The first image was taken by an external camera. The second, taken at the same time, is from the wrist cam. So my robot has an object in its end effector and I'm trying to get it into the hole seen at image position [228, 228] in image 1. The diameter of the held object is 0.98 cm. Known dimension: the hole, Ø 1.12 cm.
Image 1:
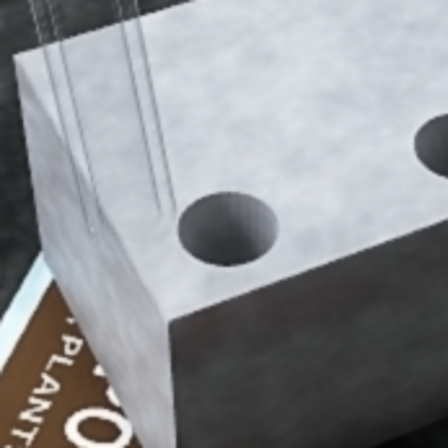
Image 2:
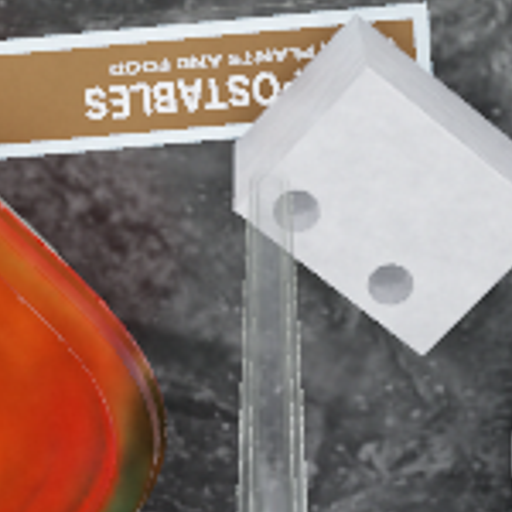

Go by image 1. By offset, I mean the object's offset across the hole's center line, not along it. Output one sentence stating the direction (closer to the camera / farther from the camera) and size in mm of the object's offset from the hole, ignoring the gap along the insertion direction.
The object is 1.7 mm closer to the camera.
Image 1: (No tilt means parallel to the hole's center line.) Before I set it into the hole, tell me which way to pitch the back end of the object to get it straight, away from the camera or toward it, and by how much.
Toward the camera by 2°
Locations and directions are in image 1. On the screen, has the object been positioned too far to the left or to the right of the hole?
It has been positioned too far to the left.
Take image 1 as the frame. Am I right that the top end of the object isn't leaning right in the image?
Yes
